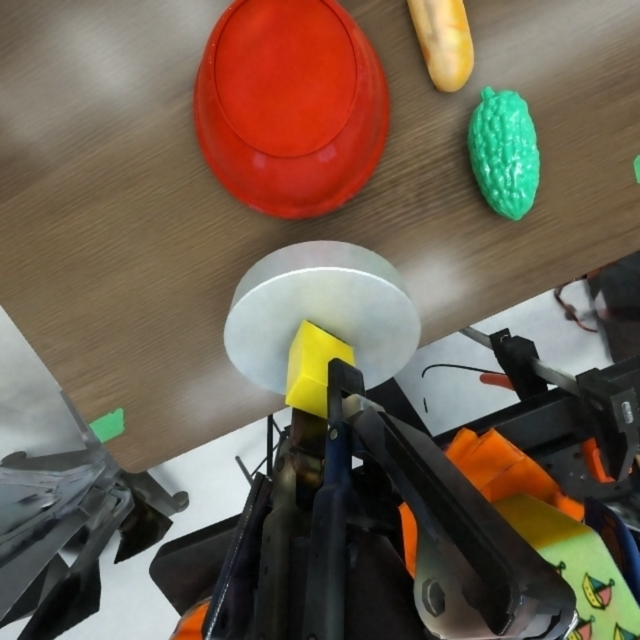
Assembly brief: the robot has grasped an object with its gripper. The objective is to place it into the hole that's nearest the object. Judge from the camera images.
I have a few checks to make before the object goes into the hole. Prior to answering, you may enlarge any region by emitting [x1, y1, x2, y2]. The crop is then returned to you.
[230, 280, 390, 440]
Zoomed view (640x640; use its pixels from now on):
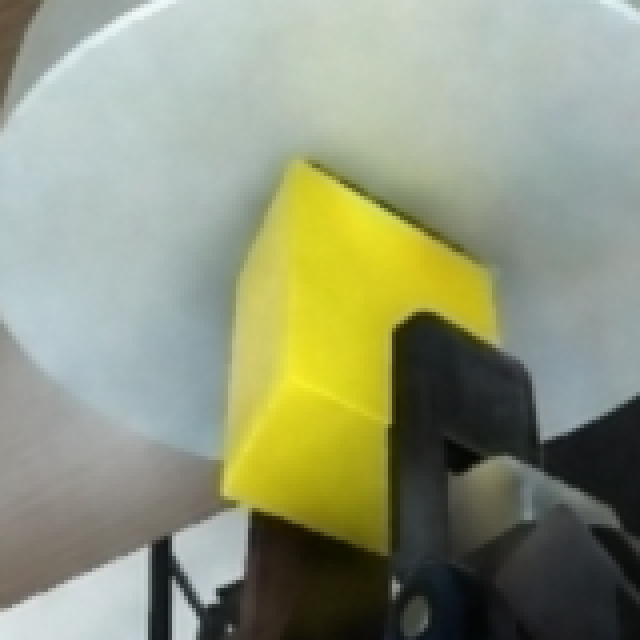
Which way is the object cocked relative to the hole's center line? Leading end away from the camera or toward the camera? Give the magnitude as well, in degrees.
Away, 1°
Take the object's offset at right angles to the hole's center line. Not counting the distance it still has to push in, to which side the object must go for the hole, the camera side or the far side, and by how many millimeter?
To the far side, 4 mm.
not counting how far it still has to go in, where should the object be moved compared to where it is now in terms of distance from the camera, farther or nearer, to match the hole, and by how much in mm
farther, 4 mm
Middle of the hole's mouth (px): [373, 278]
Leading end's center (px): [363, 274]
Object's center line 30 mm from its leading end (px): [368, 438]
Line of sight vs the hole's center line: 50°
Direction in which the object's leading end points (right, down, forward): [-0.02, -0.68, 0.73]
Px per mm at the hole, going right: 6.2
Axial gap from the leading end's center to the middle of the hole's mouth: 2 mm
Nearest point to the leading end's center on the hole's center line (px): [373, 289]
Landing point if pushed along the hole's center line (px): [362, 263]
